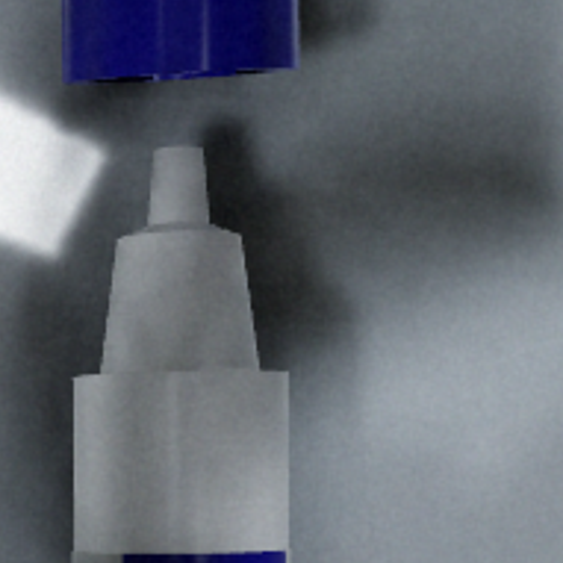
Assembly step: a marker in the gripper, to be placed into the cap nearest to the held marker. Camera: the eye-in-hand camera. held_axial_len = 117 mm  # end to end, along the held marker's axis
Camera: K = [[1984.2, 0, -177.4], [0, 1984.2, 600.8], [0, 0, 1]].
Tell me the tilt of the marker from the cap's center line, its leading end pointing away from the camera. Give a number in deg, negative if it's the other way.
9
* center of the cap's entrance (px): (179, 76)
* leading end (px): (178, 150)
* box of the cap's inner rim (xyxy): [84, 69, 276, 82]
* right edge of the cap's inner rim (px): (277, 70)
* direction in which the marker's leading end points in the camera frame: [-0.01, -1.00, -0.06]

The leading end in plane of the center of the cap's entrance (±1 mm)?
no
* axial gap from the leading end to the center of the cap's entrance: 5.7 mm
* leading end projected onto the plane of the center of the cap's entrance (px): (177, 78)
